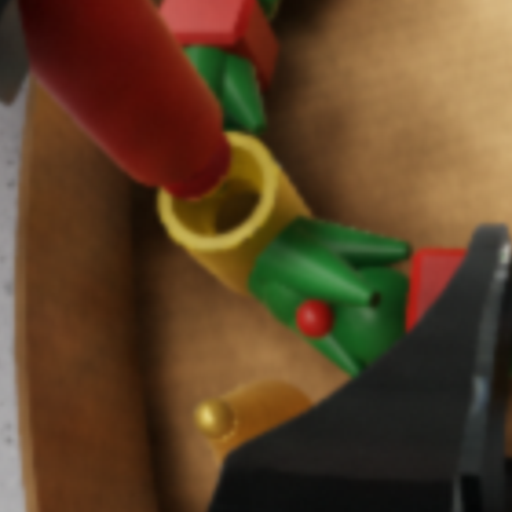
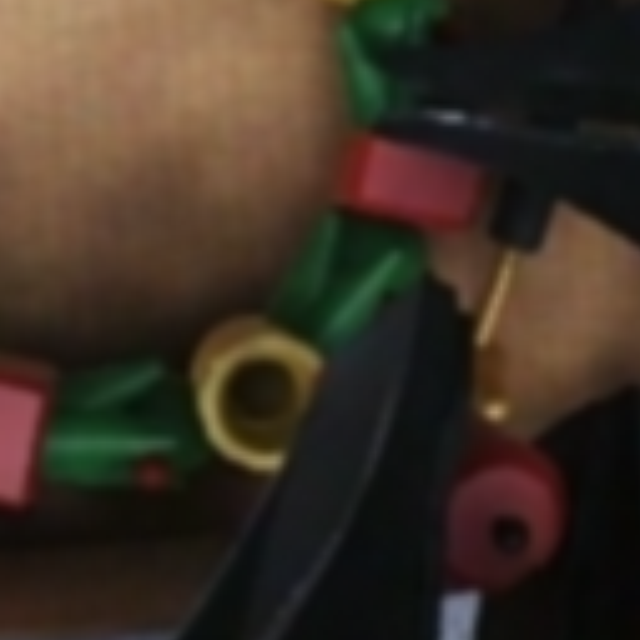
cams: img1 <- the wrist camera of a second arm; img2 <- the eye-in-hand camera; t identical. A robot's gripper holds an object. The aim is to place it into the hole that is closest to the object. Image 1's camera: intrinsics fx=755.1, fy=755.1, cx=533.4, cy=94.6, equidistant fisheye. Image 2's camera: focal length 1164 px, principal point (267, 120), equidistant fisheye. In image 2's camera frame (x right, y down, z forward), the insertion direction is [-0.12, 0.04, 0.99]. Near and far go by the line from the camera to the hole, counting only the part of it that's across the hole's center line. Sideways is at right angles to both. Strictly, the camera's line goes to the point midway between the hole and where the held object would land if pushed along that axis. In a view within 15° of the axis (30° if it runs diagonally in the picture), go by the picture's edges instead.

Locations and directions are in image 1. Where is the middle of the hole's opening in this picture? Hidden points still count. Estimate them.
(216, 189)
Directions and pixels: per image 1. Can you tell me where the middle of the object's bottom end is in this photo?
(197, 165)
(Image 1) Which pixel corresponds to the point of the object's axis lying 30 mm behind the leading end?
(101, 49)
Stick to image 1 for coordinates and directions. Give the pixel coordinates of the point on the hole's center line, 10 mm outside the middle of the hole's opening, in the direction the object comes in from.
(195, 163)
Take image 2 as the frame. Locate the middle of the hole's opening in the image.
(269, 402)
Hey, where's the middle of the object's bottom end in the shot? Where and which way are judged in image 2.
(349, 389)
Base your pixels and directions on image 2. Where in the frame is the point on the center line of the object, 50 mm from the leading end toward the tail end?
(441, 472)
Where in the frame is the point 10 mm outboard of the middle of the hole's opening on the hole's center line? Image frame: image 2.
(276, 414)
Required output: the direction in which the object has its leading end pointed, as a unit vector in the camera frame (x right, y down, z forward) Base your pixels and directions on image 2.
[-0.14, 0.04, 0.99]
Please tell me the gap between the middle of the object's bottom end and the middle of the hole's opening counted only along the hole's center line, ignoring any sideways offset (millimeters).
24.7 mm
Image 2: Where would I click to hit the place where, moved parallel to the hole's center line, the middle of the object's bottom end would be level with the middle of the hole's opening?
(322, 362)
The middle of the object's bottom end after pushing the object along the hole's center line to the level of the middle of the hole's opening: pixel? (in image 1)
(252, 230)
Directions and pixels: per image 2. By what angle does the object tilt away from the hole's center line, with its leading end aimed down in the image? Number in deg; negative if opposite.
0
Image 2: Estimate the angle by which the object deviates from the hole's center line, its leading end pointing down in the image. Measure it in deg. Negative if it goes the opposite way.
0
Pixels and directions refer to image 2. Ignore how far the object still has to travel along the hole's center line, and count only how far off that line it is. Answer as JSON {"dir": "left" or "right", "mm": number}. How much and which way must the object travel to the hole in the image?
{"dir": "left", "mm": 9.2}
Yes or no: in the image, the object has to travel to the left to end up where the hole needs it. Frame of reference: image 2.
Yes
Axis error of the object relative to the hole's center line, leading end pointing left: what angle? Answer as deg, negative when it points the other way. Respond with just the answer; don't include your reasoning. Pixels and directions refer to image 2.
1
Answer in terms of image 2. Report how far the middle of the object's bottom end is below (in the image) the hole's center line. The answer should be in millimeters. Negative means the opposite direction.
-6.9
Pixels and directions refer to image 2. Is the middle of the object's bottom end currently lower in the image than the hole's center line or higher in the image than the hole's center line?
higher
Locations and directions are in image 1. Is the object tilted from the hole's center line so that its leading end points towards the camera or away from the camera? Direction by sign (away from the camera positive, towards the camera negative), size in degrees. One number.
1
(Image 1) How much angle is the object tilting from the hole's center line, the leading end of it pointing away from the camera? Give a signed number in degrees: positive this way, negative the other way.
1
